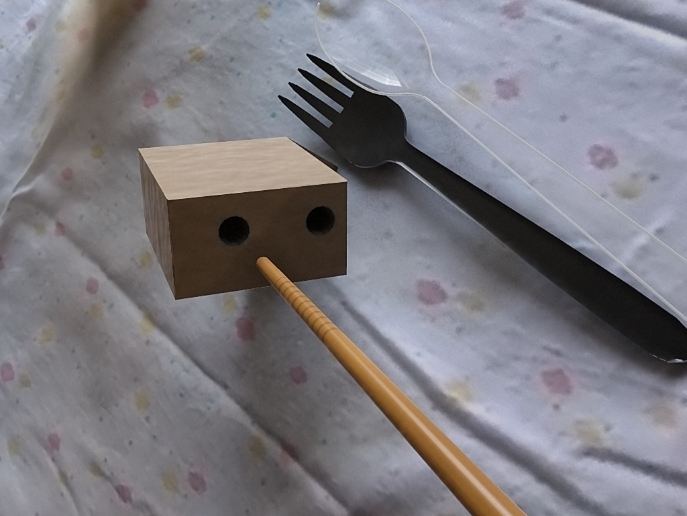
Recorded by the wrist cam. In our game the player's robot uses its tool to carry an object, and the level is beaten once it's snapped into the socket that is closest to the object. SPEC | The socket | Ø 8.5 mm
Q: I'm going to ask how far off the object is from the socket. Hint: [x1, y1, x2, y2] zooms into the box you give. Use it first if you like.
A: [200, 200, 320, 320]
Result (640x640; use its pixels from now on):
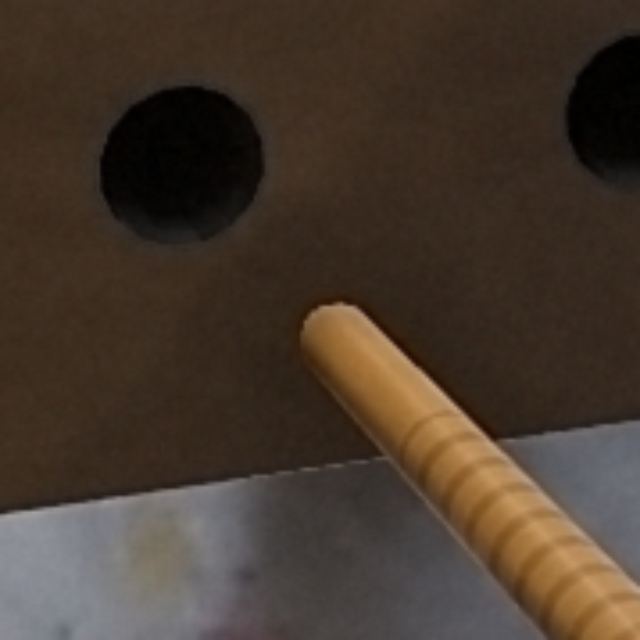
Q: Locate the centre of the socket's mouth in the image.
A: (182, 166)
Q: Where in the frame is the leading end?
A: (323, 326)
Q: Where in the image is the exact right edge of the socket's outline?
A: (264, 156)
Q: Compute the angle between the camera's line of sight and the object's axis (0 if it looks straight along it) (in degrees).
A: 33
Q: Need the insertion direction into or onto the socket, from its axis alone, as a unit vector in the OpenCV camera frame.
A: [-0.36, -0.35, 0.87]
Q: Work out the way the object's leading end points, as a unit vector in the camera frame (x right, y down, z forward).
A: [-0.46, -0.40, 0.80]
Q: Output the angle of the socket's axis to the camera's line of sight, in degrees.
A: 23
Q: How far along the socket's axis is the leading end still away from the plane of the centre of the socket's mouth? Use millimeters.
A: 14.3 mm
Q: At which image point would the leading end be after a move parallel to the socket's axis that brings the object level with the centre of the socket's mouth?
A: (250, 229)
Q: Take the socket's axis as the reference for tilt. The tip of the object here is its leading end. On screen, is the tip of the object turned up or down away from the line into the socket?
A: up
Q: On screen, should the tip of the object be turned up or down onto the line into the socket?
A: down
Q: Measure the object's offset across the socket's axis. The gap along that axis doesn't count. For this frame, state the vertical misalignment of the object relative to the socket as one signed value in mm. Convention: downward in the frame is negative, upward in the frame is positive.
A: -3.9 mm
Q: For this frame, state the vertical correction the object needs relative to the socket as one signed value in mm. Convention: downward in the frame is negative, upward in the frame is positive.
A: +3.9 mm
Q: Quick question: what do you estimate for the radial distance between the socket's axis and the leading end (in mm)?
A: 5.1
